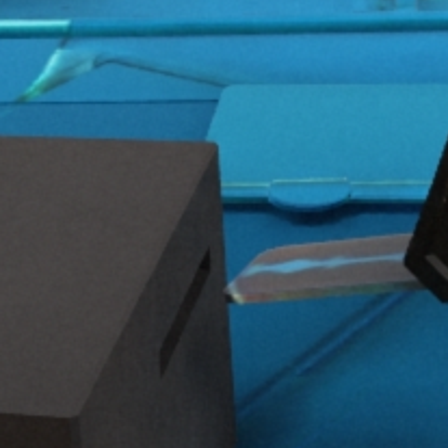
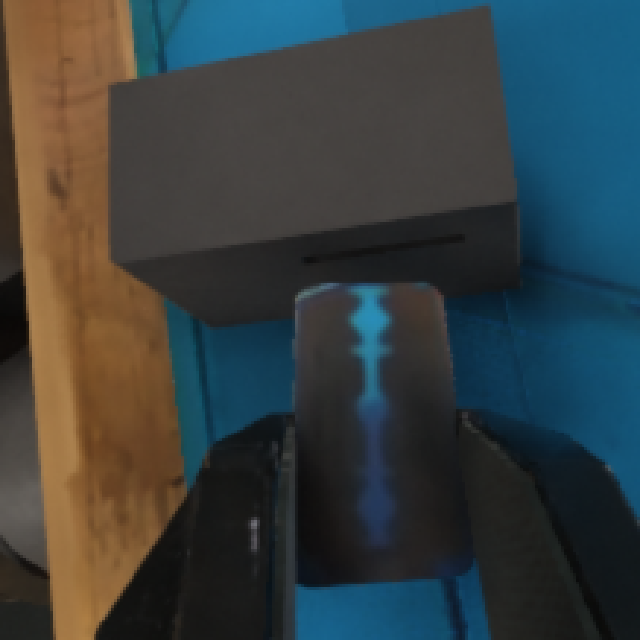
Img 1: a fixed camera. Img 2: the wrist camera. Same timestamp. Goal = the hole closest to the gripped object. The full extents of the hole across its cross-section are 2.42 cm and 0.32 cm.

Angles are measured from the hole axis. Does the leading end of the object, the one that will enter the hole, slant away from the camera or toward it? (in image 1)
away
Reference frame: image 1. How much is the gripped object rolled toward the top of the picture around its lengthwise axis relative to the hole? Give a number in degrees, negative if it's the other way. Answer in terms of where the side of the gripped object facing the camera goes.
14
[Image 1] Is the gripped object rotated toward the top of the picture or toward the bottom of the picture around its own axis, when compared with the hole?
Up
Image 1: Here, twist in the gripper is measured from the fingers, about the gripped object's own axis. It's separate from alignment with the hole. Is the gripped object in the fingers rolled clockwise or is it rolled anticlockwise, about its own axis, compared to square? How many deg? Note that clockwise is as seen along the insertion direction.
1° anticlockwise
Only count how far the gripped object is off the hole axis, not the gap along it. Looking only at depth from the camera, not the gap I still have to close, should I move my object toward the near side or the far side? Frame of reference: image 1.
Toward the far side.
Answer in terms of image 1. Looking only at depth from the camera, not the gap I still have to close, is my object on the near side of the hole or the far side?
It's on the near side.
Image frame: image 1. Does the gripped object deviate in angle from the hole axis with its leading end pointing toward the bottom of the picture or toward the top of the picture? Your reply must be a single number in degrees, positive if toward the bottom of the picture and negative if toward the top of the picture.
7
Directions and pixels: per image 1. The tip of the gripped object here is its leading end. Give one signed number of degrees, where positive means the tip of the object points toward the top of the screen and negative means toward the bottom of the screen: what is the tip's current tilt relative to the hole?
-7
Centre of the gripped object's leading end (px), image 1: (241, 275)
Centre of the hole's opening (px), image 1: (186, 308)
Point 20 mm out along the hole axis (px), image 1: (369, 319)
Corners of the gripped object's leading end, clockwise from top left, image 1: (214, 295), (263, 248), (265, 257), (216, 304)
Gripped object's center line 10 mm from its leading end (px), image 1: (333, 267)
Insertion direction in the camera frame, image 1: [-0.97, -0.05, 0.24]
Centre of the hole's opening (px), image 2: (381, 249)
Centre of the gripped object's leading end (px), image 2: (369, 283)
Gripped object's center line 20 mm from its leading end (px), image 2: (373, 420)
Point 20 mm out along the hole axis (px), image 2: (394, 381)
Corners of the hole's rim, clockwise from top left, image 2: (300, 258), (463, 233), (464, 240), (305, 264)
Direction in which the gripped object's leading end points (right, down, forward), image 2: [0.00, -0.91, 0.42]
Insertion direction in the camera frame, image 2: [-0.06, -0.96, 0.28]
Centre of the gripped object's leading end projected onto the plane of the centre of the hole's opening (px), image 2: (364, 239)
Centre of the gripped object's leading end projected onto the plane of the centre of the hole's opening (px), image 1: (179, 272)
